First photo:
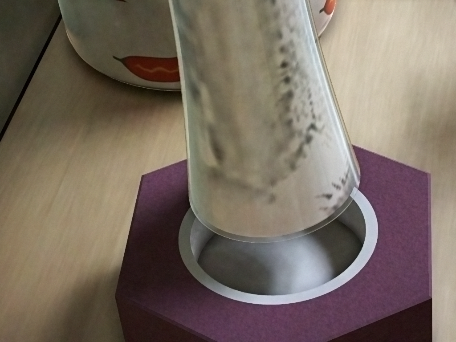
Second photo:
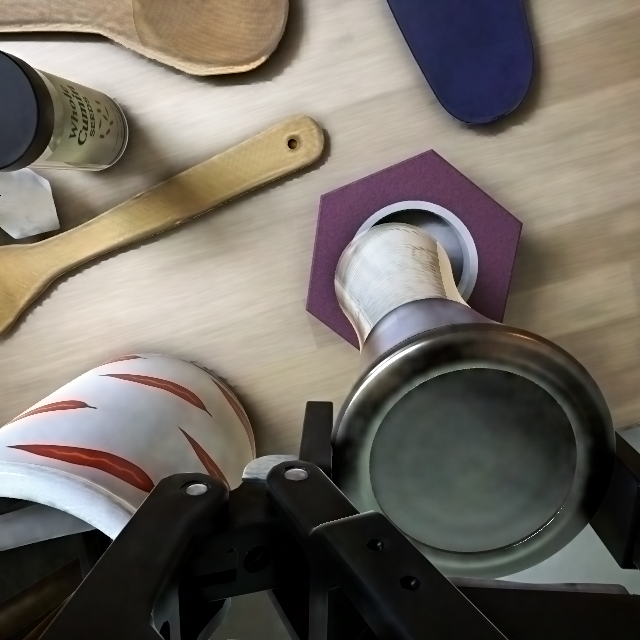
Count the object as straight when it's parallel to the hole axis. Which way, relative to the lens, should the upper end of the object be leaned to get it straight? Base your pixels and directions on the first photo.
Toward the lens
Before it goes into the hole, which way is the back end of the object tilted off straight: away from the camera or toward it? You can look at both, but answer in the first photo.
The back end is tilted 2° away from the camera.
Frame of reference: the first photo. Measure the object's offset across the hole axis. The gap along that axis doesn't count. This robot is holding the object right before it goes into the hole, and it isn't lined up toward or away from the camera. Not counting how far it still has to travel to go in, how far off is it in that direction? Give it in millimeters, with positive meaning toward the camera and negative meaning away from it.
-12.6 mm
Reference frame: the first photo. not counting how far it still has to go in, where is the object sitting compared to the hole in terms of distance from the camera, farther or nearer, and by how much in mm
farther, 12.6 mm
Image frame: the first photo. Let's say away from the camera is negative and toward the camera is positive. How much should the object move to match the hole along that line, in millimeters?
+12.6 mm
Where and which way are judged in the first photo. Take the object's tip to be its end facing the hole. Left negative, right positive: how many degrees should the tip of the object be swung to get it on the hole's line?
-4°
